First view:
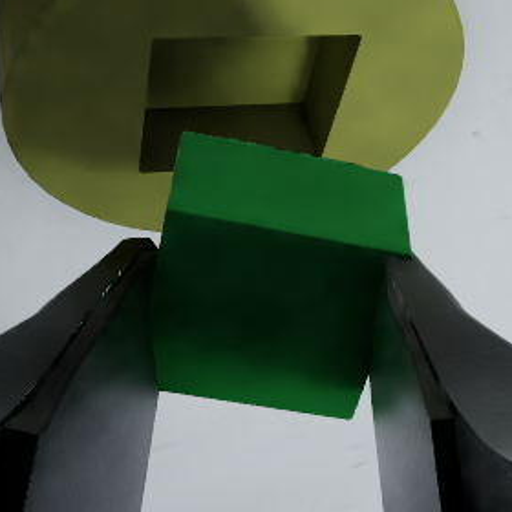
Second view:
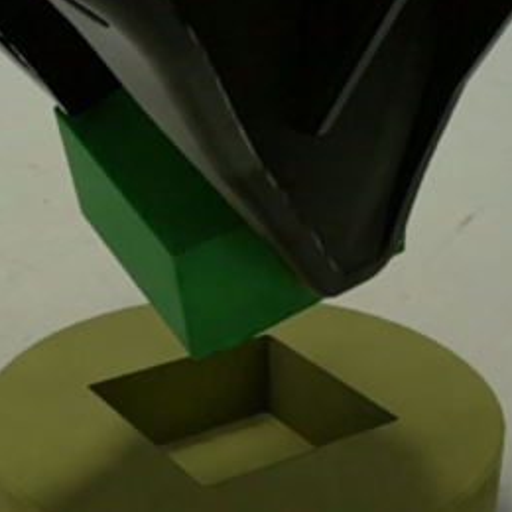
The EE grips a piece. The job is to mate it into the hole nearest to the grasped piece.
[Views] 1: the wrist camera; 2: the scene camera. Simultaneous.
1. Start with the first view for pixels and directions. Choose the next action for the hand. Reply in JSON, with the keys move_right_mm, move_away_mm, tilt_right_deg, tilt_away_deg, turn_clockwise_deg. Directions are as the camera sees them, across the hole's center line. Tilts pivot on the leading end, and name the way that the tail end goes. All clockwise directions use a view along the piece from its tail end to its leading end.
{"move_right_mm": 0.2, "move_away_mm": 0.0, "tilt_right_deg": 10, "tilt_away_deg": 23, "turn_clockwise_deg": -4}
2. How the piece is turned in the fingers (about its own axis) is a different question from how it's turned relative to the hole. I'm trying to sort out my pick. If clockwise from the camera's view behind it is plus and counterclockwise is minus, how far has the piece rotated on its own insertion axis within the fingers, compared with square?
13°
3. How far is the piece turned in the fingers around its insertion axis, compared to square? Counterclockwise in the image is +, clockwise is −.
-13°
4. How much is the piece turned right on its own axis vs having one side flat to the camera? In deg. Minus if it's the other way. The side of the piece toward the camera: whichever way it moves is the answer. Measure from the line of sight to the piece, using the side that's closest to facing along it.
9
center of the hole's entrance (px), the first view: (245, 107)
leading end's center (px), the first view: (273, 220)
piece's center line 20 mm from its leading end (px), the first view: (268, 305)
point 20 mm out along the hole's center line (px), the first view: (271, 206)
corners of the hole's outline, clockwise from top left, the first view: (152, 38), (362, 34), (320, 162), (138, 173)
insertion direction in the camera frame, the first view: [-0.26, -0.83, 0.49]
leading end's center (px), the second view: (242, 256)
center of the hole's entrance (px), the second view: (239, 402)
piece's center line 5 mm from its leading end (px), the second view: (238, 230)
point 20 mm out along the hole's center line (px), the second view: (240, 274)
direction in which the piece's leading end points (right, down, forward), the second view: [0.11, 0.59, 0.80]
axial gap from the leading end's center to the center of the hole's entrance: 22.7 mm
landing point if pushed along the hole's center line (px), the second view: (240, 402)
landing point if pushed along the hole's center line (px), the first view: (244, 107)
